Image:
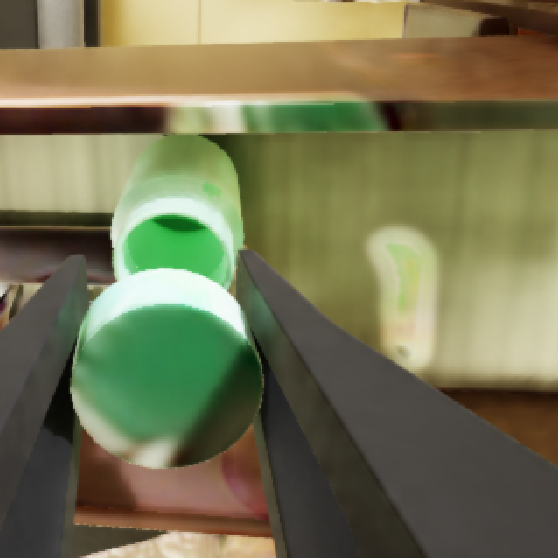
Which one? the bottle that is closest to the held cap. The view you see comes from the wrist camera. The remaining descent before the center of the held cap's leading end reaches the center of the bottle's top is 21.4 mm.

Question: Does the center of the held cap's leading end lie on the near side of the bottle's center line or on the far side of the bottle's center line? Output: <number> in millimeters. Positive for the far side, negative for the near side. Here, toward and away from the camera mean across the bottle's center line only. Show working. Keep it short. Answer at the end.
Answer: Leading end at (164,345), bottle at (172,265)
Gap along the axis ≈ 21.4 mm
Pushed straight on, it lands at (173,280)
Its miss has a component of 14.2 px to the far side
Scale that way ≈ 4.4 px/mm
Offset = 14.2 / 4.4 = 3.2 mm
Answer: 3.2
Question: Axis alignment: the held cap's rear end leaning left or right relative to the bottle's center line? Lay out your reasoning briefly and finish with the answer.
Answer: Leading end at (164,345)
10 mm back along its center line: (167,386)
If it were straight, that would be at (159,386)
The difference has a component of 7.6 px right
At about 6.55 px/mm, that's 7.6 / 6.55 = 1.2 mm
Its rear end leans asin(1.2 / 10) = 7° that way, so its leading end points left
Answer: right
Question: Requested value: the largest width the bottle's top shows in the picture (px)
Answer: 124
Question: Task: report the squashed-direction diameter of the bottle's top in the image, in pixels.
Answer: 110
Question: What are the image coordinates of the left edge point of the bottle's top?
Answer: (111,256)
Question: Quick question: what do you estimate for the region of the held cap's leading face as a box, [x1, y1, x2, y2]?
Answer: [78, 267, 251, 419]
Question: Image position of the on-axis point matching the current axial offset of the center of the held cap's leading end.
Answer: (163,328)
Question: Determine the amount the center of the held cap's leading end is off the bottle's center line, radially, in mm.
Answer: 3.3
